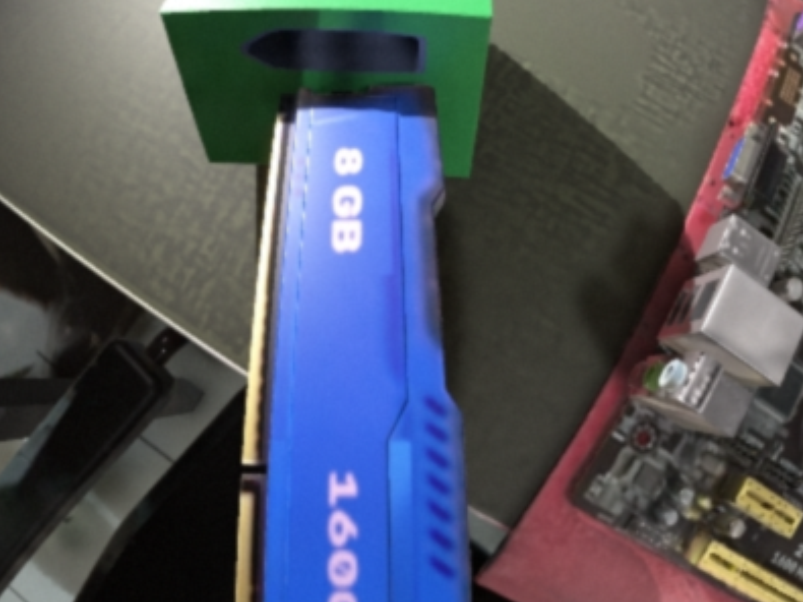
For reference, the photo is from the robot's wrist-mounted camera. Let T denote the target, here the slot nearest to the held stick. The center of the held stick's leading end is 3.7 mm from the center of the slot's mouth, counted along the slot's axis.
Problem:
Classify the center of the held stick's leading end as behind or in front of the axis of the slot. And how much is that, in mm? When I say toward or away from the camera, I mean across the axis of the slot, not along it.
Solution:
behind, 7 mm
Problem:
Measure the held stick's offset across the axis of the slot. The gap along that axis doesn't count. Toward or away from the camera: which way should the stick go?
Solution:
Toward the camera
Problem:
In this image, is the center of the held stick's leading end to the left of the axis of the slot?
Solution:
no
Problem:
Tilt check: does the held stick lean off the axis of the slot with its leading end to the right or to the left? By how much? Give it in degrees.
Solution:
left, 6.8°
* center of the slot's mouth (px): (330, 50)
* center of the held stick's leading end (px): (355, 92)
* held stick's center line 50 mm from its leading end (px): (352, 300)
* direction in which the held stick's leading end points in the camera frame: [-0.01, -0.87, 0.49]
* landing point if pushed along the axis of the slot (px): (358, 81)
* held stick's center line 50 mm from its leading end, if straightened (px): (317, 293)
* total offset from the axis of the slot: 10 mm
